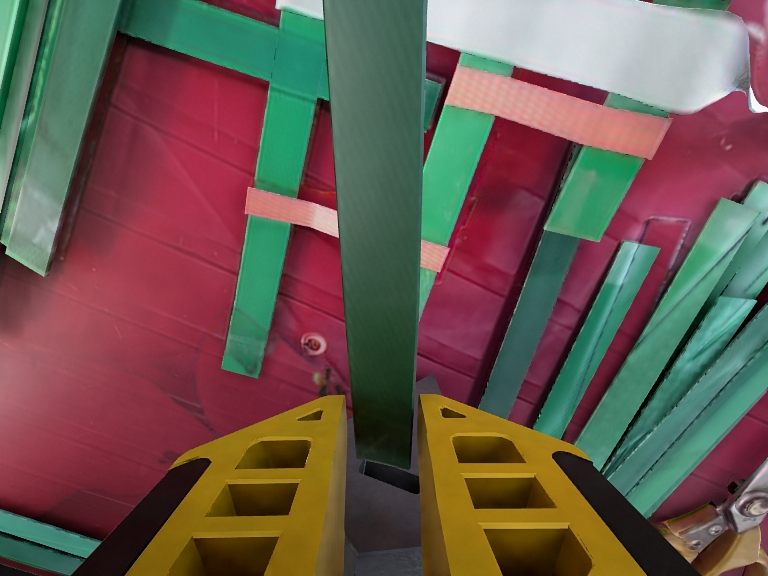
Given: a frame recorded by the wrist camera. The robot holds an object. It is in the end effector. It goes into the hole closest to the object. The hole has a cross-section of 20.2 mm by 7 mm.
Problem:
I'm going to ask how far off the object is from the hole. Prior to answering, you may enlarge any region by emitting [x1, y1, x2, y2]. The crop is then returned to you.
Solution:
[210, 196, 590, 576]
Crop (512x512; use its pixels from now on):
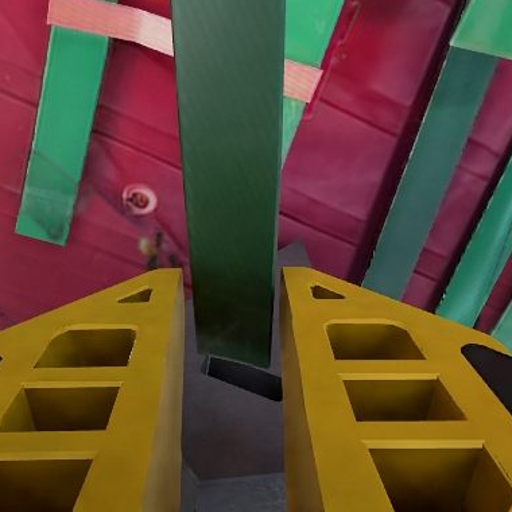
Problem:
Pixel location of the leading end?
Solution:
[233, 359]
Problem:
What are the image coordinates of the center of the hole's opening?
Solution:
[243, 376]
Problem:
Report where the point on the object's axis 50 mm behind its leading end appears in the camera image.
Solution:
[219, 122]
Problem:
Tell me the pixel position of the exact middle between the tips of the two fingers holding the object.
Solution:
[231, 284]
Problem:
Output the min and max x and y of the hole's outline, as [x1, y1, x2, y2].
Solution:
[200, 352, 286, 401]
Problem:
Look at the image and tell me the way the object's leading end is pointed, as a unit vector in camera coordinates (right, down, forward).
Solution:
[0.04, 0.87, 0.50]
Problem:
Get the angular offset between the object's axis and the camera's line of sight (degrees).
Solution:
37°
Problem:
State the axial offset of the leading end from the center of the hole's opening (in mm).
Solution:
23.2 mm
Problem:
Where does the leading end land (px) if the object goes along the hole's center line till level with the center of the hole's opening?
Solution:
[217, 446]
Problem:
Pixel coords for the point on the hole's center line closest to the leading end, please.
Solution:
[259, 296]
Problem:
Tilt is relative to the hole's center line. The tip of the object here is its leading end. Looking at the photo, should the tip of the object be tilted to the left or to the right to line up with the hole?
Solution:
To the left.
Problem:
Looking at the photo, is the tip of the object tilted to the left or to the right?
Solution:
To the right.
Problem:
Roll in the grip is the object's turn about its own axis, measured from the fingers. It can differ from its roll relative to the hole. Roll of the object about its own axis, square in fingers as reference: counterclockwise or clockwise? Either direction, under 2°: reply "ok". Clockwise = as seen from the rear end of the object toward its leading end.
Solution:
clockwise
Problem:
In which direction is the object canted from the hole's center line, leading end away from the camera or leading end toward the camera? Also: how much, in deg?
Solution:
away, 8°
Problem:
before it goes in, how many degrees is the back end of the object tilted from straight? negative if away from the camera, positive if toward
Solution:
+8°
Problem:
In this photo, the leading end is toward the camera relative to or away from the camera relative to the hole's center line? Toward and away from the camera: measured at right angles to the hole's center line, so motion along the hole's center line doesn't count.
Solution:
toward
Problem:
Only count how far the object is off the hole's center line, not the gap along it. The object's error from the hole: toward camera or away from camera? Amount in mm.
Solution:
Toward camera, 18.7 mm.
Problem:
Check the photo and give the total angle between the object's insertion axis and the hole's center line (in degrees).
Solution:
12°
